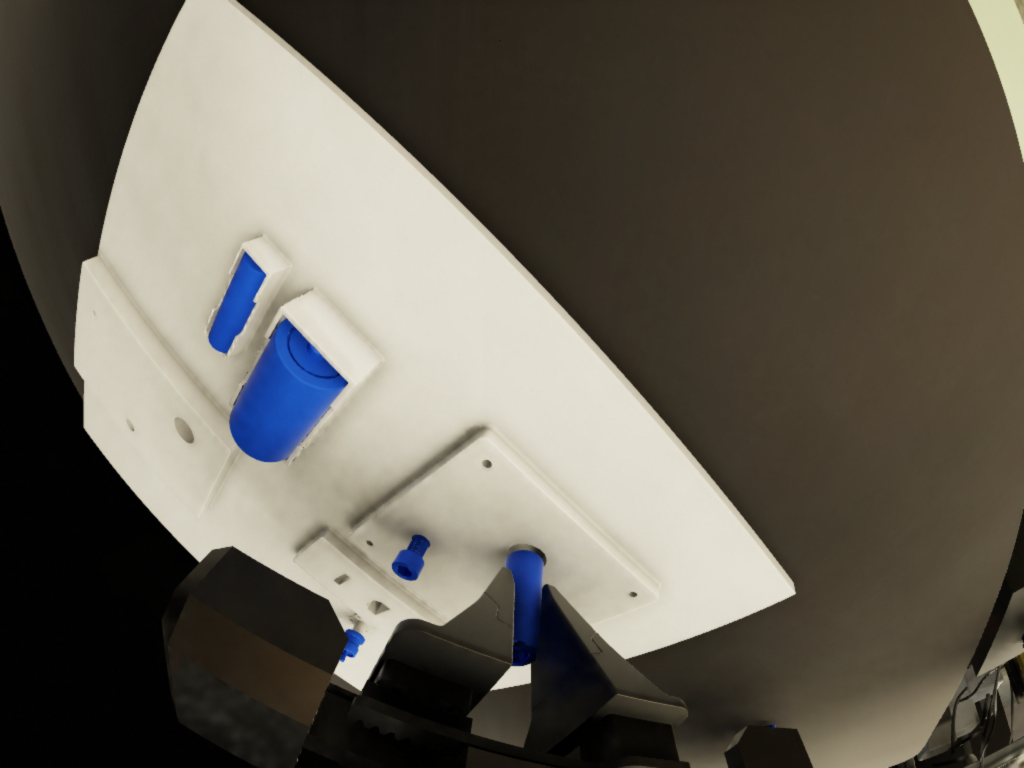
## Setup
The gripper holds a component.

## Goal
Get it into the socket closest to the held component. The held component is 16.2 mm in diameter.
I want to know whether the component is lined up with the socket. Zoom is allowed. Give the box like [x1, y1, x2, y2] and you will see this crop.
[430, 500, 630, 700]
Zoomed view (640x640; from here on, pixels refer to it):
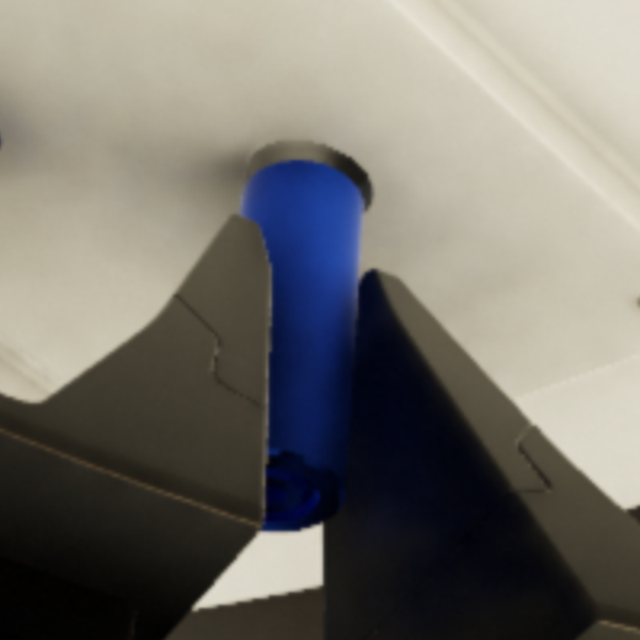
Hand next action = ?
Tilt the component's tail end 7° left and 8° away from the camera, pivoting on its leading end. Then slide it straight in.
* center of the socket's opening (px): (308, 184)
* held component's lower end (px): (302, 202)
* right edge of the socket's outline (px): (370, 202)
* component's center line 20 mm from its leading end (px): (290, 310)
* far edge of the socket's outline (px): (297, 222)
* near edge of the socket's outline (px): (321, 145)
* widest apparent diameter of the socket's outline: 129 px
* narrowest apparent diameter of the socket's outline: 80 px
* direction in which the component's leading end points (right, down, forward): [0.09, -0.36, 0.93]
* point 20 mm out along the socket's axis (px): (272, 300)
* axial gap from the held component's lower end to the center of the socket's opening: 3.1 mm
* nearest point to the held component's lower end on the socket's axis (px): (303, 201)
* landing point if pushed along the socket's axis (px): (307, 185)
